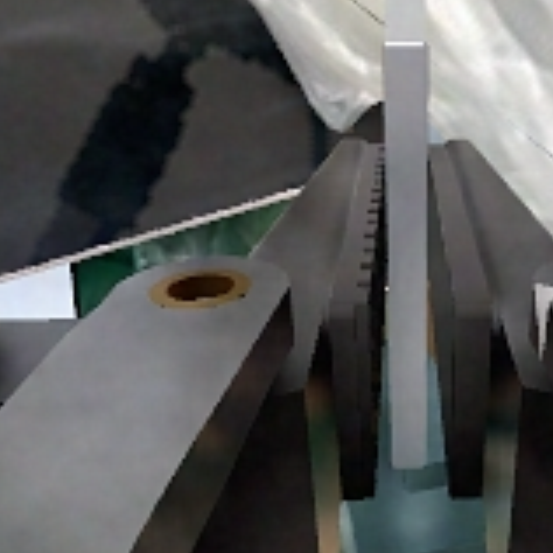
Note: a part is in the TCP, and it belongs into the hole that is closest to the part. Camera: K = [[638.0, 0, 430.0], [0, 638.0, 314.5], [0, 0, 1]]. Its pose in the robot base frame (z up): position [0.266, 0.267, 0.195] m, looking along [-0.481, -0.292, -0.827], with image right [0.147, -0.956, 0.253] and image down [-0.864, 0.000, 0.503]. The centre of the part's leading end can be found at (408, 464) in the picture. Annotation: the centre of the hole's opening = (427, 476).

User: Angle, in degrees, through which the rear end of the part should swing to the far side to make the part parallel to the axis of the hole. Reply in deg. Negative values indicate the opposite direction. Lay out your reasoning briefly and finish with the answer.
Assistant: If it were straight, the part would be seen about 46° from end-on
It's seen about 50° from end-on
Its rear end leans 50 - 46 = 4° to the far side, so its leading end points to the near side
So: -4
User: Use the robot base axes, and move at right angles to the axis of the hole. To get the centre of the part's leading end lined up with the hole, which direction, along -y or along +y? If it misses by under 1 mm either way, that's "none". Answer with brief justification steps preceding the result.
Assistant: Move right ≈ 4.1 mm, along [0.14, -0.96, 0.23]
Move to the far side ≈ -2.0 mm, along [0.03, -0.23, -0.97]
y: 4.1 × -0.96 + -2.0 × -0.23 = -3.5 mm
So: -y
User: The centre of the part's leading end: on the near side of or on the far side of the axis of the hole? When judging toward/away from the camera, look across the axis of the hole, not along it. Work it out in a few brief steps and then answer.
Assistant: Leading end at (408, 464), hole at (427, 476)
Gap along the axis ≈ 1.8 mm
Pushed straight in, it lands at (408, 470)
Its miss has a component of 6.7 px to the far side
Scale that way ≈ 3.43 px/mm
Offset = 6.7 / 3.43 = 2.0 mm
So: far side
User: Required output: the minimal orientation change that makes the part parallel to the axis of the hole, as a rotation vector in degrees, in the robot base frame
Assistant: [1, -4, 1]
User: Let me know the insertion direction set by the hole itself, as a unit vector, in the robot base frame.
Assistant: [-0.99, -0.15, 0.00]
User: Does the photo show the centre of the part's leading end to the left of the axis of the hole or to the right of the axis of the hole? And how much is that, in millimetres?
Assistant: left, 4.1 mm
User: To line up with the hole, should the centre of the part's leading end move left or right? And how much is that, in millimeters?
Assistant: right, 4.1 mm
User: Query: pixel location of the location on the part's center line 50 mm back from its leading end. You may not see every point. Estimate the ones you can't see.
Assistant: (407, 243)
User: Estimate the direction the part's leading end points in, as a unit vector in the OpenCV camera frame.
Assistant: [-0.01, 0.89, 0.45]
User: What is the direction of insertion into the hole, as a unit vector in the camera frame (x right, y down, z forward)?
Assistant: [-0.01, 0.85, 0.52]
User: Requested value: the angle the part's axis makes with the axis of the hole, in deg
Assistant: 4°
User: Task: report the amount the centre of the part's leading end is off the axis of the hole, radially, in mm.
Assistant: 4.5 mm
